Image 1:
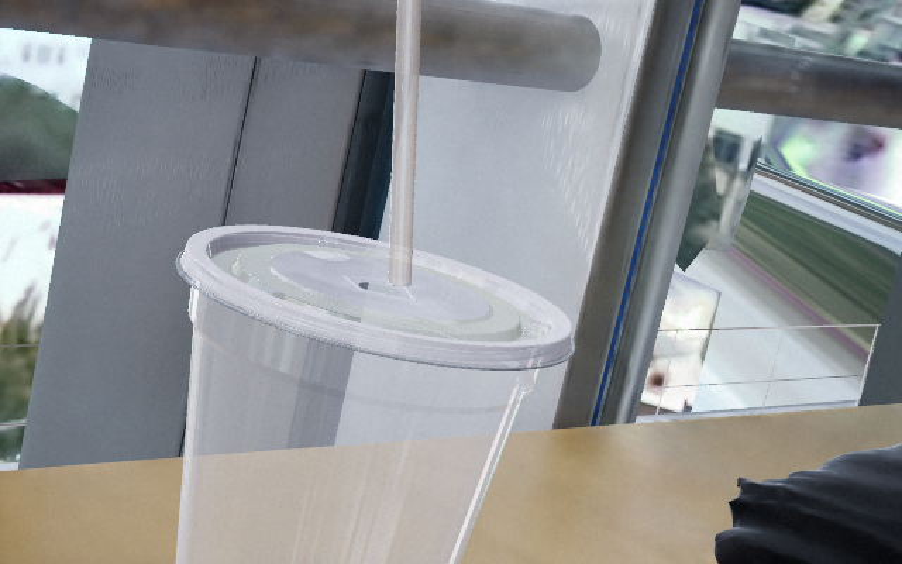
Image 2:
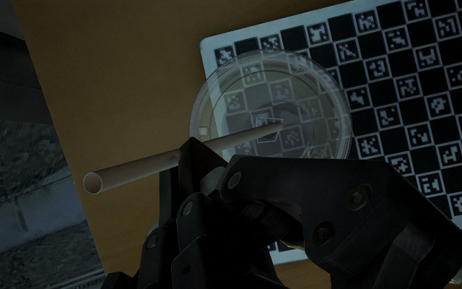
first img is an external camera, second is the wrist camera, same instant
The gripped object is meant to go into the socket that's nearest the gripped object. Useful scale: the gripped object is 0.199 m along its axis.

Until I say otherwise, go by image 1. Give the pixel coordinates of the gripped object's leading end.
(399, 284)

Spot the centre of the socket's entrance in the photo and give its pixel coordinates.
(386, 287)

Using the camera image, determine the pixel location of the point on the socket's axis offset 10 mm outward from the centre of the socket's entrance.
(394, 249)

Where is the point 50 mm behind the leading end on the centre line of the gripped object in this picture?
(406, 81)

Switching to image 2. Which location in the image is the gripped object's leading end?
(278, 126)

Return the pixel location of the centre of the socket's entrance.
(268, 127)

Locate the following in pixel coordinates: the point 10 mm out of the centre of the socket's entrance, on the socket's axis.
(266, 127)

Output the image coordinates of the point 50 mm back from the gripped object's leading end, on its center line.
(254, 133)

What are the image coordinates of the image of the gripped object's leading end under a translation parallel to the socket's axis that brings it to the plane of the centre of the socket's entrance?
(278, 126)

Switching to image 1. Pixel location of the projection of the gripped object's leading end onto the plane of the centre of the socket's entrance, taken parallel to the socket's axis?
(397, 295)

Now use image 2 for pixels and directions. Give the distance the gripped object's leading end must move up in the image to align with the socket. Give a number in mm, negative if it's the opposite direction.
-0.8

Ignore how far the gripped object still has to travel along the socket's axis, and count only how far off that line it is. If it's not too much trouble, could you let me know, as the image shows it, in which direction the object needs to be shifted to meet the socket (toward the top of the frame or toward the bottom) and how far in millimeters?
Toward the bottom of the frame, 0.8 mm

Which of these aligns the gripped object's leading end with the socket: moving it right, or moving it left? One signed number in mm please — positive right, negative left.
-6.5

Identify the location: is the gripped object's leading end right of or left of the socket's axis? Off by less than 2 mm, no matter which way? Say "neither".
Right

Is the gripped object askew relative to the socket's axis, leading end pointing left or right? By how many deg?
Right, 10.3 degrees

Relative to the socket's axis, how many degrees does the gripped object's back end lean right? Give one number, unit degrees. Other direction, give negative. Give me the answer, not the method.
-10.3

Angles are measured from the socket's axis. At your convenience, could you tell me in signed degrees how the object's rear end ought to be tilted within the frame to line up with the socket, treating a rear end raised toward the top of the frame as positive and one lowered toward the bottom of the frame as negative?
+6.4°

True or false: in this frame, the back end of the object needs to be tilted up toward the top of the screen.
True
